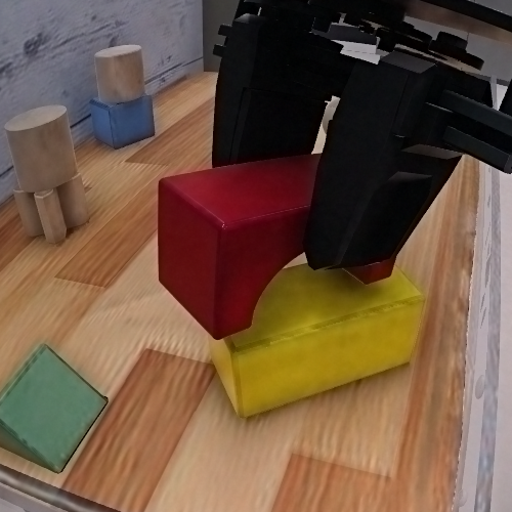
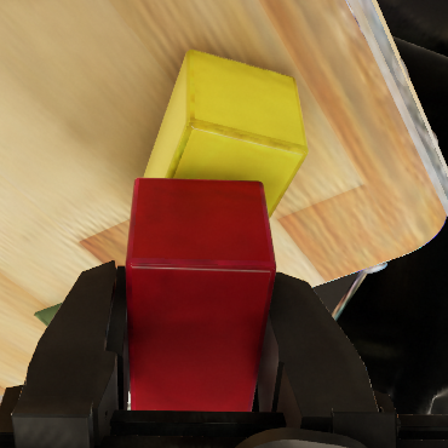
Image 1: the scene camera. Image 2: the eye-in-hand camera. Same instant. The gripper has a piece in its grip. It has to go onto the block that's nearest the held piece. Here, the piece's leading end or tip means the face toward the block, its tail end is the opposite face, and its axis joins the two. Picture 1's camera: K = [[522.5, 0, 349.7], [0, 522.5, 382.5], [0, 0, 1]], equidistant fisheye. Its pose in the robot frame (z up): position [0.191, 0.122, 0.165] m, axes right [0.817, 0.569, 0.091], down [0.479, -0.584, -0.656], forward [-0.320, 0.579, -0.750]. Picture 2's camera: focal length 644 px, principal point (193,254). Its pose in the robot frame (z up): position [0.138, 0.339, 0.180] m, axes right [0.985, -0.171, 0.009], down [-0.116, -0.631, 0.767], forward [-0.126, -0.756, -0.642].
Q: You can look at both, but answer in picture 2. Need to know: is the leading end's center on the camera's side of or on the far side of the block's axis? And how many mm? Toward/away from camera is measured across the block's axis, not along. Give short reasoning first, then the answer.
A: Picture 2: leading end at (193,273), block at (207,226)
Picture 1: leading end at (280,278), block at (315,290)
Let g be the gap along the axis, d the offset away from picture 2's camera, and s the offset to the right in picture 2
s ≈ -3.9 mm
In picture 2 it looks 12.0 mm out along the axis: 0.74 g + 0.67 d + 0.01 s = 12.0
In picture 1 it looks 2.8 mm out along the axis: 0.78 g - 0.45 d - 0.44 s = 2.8
Solving: g = 7.2 mm, d = 10.0 mm
So: 10.0 mm to the far side

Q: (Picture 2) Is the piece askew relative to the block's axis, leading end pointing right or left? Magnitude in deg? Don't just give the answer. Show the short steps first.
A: Leading end at (193,273)
20 mm back along its center line: (194,331)
If it were straight, that would be at (194,339)
The difference has a component of 0.4 px right
At about 4.22 px/mm, that's 0.4 / 4.22 = 0.1 mm
Its tail end leans asin(0.1 / 20) = 0° that way
So: 0°

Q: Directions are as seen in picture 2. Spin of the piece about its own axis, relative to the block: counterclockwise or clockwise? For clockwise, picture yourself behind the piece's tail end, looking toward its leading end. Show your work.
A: Across its leading end, its midline runs from (135,272) to (250,274)
Matched to the block, that would run from (137,261) to (247,285)
So it's rolled about 15° counterclockwise
So: counterclockwise

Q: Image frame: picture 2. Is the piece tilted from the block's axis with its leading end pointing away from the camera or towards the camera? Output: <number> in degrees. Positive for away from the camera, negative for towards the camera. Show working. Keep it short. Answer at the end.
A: Leading end at (193,273)
20 mm back along its center line: (194,331)
If it were straight, that would be at (194,339)
The difference has a component of 6.8 px towards the camera
At about 2.3 px/mm, that's 6.8 / 2.3 = 3.0 mm
Its tail end leans asin(3.0 / 20) = 9° that way, so its leading end points away from the camera
So: 9

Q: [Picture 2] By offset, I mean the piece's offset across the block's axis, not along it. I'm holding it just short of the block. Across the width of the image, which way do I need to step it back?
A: To the right.

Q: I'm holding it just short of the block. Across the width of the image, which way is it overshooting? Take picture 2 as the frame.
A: To the left.
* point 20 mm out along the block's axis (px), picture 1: (318,232)
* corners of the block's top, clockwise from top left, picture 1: (200,287), (380,244), (429,296), (232,353)
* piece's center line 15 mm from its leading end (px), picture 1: (287,230)
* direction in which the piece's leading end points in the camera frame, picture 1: [-0.19, 0.72, 0.67]
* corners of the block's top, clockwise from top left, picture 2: (187,121), (312,151), (222,303), (124,285)
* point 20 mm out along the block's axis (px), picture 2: (209,289)
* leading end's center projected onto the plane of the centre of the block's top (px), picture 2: (193,252)
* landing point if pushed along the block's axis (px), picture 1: (280,298)

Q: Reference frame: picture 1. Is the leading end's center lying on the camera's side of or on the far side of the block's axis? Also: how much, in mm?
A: 4.0 mm to the camera's side

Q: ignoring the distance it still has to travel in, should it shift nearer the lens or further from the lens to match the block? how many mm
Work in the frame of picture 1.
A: further from the lens, 4.0 mm
